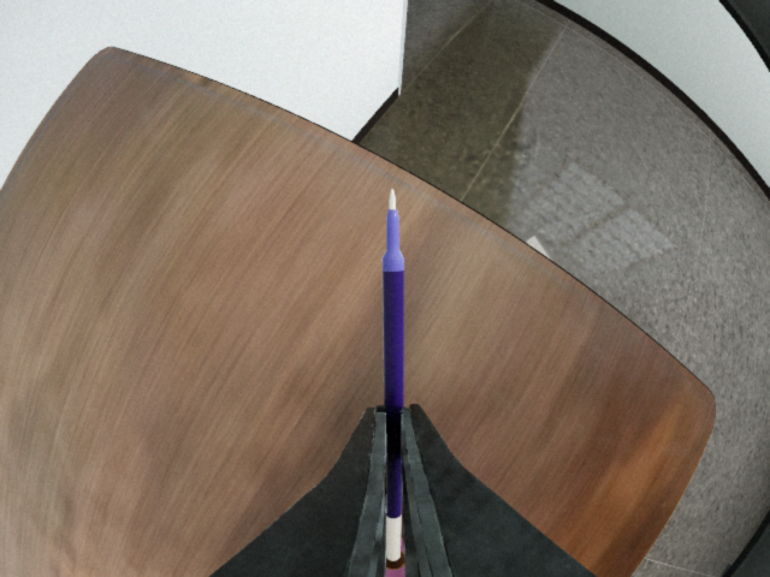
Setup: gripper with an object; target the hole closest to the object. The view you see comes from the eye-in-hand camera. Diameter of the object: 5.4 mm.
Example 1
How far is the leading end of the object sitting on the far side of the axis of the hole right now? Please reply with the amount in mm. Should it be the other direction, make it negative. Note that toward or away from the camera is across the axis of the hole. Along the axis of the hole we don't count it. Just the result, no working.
0.2
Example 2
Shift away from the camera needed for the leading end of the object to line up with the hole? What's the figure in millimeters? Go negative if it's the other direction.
-0.2
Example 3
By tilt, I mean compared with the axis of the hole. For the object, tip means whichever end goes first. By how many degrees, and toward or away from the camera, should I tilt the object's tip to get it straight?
8.4 degrees, away from the camera.
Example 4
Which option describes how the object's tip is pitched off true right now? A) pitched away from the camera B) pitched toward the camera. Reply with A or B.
B
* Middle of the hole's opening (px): (393, 559)
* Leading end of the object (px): (393, 555)
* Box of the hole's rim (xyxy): [381, 550, 405, 568]
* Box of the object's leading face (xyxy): [386, 550, 400, 560]
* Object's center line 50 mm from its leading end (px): (393, 460)
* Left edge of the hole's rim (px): (381, 559)
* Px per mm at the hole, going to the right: 2.6
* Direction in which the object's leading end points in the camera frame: [0.01, 0.99, 0.17]
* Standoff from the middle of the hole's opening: 2.9 mm
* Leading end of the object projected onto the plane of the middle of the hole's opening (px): (393, 558)
